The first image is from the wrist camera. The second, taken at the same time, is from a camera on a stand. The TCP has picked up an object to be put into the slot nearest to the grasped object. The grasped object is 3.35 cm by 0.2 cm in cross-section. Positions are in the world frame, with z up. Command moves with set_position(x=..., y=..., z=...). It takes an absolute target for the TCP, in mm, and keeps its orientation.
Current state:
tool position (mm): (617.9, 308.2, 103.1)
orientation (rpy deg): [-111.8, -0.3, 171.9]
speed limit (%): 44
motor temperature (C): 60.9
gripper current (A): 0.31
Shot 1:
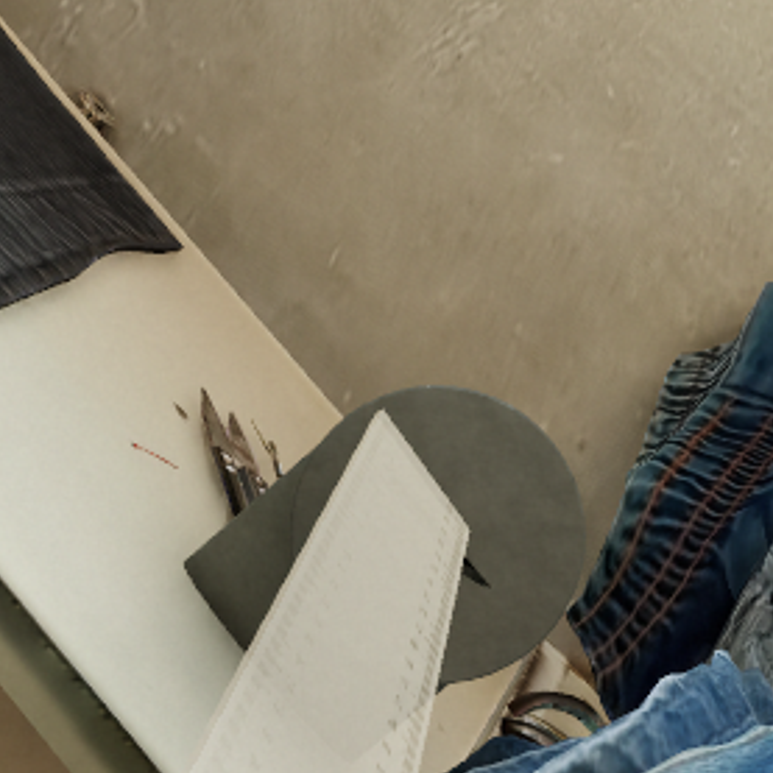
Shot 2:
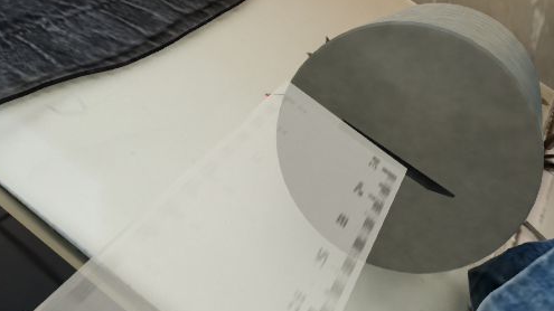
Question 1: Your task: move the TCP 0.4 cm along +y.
set_position(x=617.9, y=312.2, z=103.1)
